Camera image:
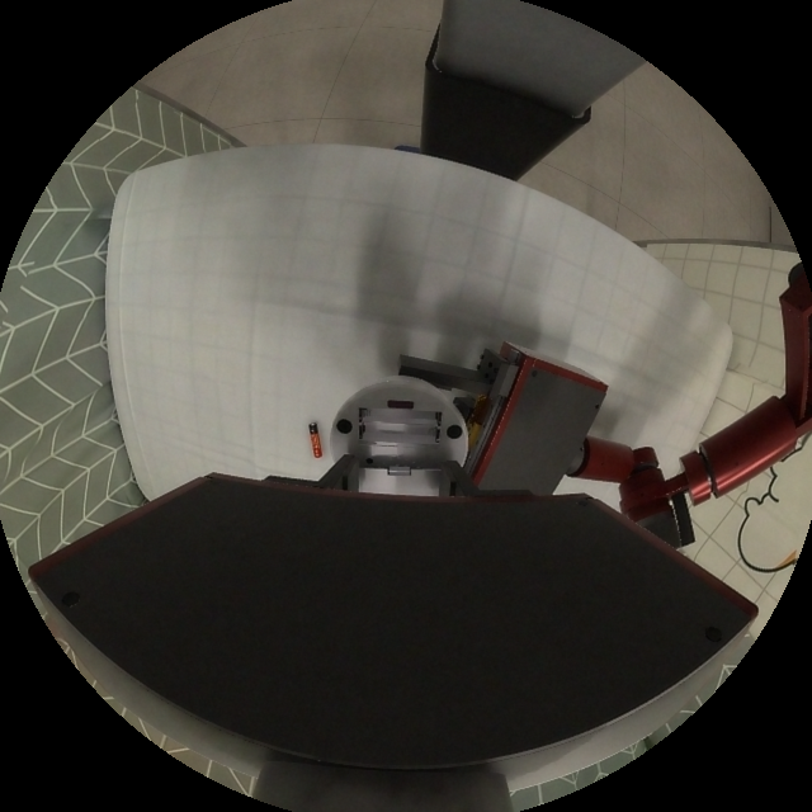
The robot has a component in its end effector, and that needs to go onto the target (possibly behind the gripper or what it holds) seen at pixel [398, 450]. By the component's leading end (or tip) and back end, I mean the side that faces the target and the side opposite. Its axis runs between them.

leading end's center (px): (399, 467)
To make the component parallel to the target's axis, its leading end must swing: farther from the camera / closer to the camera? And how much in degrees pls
Hard to tell from this view: somewhere between 29 deg closer and 1 deg closer. I'd look again from closer, or from another side.
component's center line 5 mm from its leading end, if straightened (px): (399, 472)
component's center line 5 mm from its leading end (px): (399, 472)
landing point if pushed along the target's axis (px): (400, 463)
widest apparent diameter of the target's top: 139 px
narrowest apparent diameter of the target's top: 118 px
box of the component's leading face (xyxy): [389, 465, 409, 469]
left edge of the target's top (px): (329, 445)
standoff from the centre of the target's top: 4.8 mm
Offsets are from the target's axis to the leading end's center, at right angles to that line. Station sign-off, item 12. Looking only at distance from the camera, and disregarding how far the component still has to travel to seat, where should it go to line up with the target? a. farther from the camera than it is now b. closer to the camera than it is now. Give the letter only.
b
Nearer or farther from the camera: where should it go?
nearer
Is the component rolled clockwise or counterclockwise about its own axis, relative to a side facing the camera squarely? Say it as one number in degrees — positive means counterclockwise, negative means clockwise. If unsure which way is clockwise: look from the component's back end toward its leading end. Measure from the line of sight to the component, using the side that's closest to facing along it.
3
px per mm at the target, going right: 1.6
